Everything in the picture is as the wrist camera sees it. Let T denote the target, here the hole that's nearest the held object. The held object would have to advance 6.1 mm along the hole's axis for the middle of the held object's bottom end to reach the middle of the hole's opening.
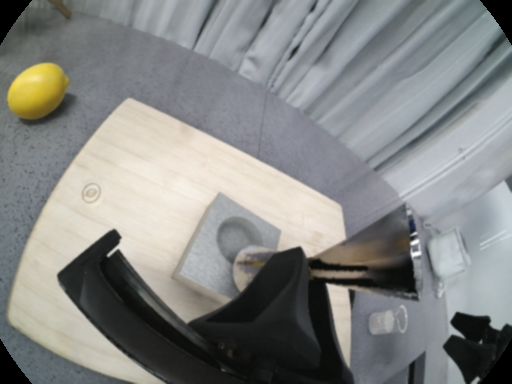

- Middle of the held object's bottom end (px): (255, 271)
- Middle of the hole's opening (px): (241, 240)
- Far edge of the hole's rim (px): (260, 233)
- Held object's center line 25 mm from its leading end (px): (279, 270)
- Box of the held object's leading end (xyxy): [232, 245, 274, 297]
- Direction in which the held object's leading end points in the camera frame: [-0.65, 0.30, 0.70]
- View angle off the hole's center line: 33°
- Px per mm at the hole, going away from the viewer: 1.0
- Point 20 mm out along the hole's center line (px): (253, 233)
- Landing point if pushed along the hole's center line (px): (251, 272)
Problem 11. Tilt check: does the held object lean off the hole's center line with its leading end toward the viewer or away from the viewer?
Toward
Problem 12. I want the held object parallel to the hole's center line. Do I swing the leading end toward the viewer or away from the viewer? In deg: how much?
4° away
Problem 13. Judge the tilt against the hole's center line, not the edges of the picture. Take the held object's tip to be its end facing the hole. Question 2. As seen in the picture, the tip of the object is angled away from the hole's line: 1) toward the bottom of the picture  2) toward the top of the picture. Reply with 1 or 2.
2
